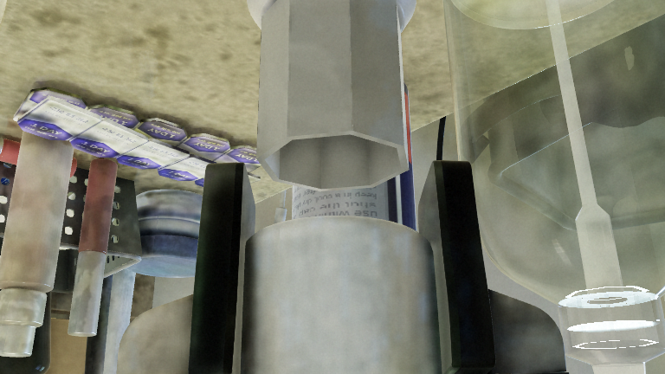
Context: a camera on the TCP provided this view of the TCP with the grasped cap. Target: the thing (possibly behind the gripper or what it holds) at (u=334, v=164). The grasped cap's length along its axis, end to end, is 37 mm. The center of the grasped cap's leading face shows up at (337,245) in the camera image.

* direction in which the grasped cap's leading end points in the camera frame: [0.00, -0.91, 0.42]
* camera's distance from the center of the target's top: 11.9 cm
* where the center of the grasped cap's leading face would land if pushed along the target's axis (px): (336,168)

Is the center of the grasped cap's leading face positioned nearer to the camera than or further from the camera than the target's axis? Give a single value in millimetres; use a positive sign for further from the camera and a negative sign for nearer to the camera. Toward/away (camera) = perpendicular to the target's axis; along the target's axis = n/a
2

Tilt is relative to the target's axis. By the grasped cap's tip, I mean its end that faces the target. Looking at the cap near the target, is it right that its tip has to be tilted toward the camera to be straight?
Yes

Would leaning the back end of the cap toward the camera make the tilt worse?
Yes
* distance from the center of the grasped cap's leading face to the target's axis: 2 mm
